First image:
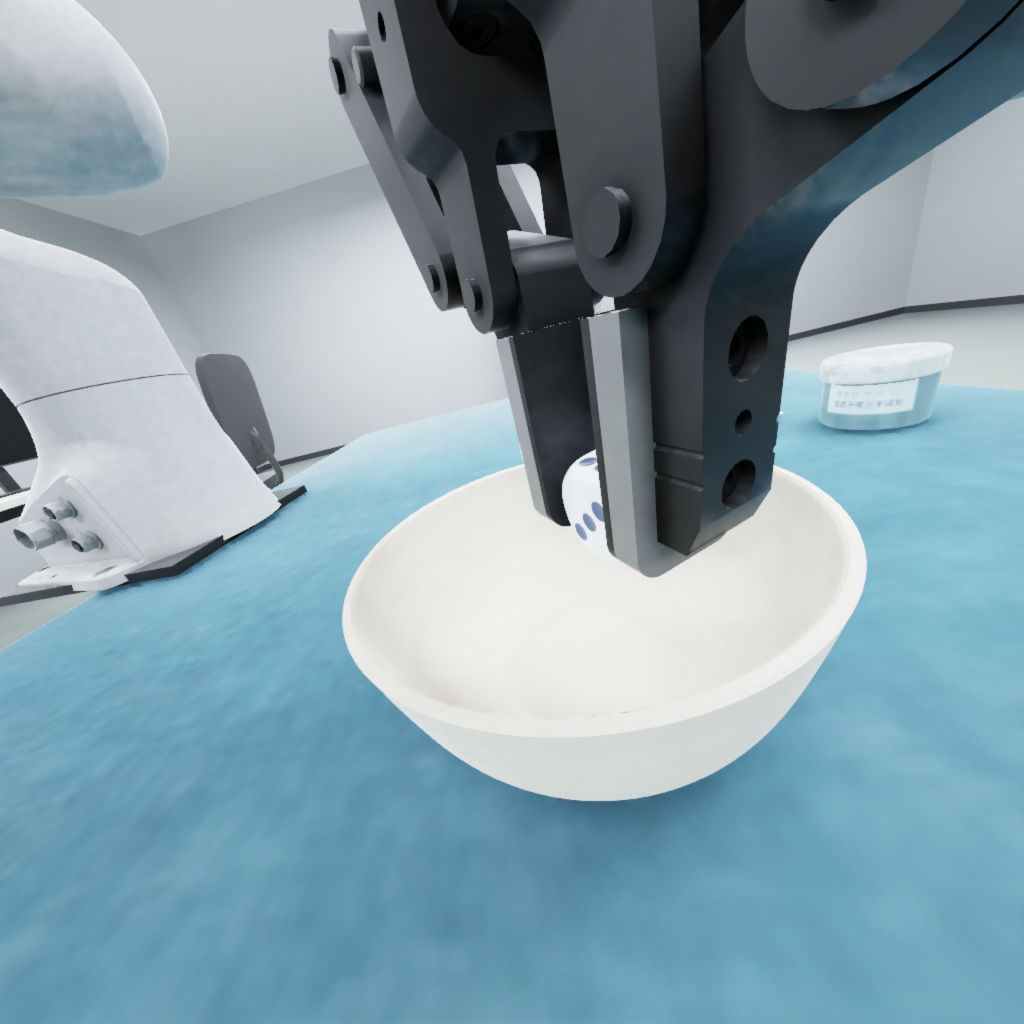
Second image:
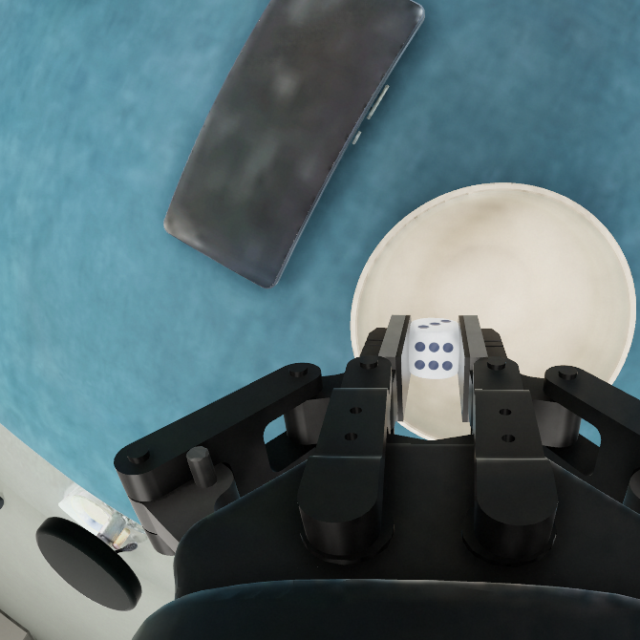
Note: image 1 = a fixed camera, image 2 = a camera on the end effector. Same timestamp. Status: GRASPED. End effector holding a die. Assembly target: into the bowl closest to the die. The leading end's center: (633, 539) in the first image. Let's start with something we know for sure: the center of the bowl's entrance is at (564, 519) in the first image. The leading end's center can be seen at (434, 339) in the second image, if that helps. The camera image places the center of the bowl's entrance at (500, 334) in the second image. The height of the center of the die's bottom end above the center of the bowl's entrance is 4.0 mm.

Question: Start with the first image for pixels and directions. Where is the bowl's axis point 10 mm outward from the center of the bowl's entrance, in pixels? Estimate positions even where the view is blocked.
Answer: (557, 485)
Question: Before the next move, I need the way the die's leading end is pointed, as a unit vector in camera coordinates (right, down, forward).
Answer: [0.31, 0.84, 0.45]
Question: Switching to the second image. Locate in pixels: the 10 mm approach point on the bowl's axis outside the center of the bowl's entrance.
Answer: (504, 345)
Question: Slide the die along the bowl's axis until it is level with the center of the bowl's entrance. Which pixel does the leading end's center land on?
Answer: (433, 335)
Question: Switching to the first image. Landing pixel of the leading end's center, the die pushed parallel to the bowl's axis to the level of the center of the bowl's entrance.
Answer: (635, 555)
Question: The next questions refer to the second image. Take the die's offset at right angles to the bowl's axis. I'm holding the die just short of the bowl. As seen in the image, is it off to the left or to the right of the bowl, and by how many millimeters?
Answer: To the left, 25 mm
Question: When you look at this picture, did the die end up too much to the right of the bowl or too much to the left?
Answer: left
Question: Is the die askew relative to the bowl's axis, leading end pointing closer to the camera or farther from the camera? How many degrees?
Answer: Farther, 5°
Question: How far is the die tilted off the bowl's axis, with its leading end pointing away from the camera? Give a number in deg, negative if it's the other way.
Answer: 5
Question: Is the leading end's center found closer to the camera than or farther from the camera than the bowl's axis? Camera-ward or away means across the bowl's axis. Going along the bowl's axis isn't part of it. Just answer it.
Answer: Closer
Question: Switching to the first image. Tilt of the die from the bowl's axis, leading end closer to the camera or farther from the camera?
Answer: Farther
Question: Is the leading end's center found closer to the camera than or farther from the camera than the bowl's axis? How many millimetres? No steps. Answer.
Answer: Closer, 21 mm
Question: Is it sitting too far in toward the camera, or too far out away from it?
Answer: Too far in toward the camera
